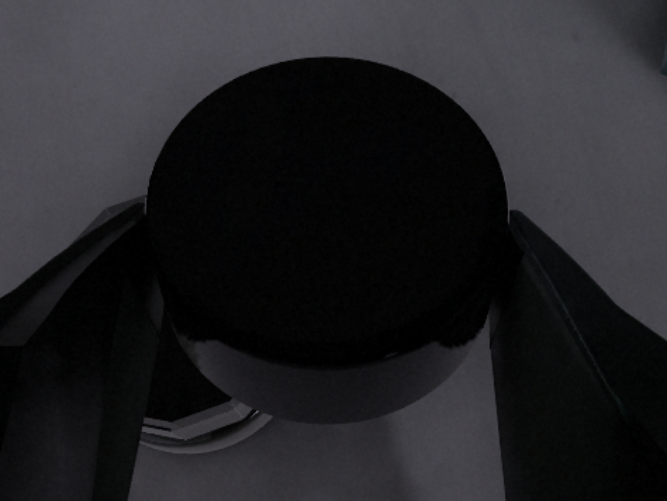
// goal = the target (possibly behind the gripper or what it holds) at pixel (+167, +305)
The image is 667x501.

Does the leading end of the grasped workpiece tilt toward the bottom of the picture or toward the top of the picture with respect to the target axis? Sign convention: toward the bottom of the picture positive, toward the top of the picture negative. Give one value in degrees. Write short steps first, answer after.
Leading end at (328, 264)
10 mm back along its center line: (327, 228)
If it were straight, that would be at (326, 246)
The difference has a component of 18.8 px toward the top of the picture
At about 7.48 px/mm, that's 18.8 / 7.48 = 2.5 mm
Its top leans asin(2.5 / 10) = 14° that way, so its leading end points toward the bottom of the picture
Final answer: +14

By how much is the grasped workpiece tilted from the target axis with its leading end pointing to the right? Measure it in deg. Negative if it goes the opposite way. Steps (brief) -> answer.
Leading end at (328, 264)
10 mm back along its center line: (327, 228)
If it were straight, that would be at (326, 246)
The difference has a component of 0.6 px to the right
At about 7.73 px/mm, that's 0.6 / 7.73 = 0.1 mm
Its top leans asin(0.1 / 10) = 1° that way, so its leading end points to the left
Final answer: -1

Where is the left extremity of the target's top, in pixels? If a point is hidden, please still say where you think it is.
(46, 305)

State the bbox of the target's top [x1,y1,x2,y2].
[47, 189, 289, 430]

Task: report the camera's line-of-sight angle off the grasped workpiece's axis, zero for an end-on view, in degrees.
28 degrees

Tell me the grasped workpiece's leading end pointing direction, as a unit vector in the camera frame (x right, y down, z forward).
[0.00, 0.56, 0.83]

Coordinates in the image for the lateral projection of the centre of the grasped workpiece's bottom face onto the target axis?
(137, 266)

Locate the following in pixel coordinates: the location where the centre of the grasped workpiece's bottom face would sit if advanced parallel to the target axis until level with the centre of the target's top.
(331, 304)

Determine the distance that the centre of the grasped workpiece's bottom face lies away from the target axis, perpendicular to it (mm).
26.3 mm
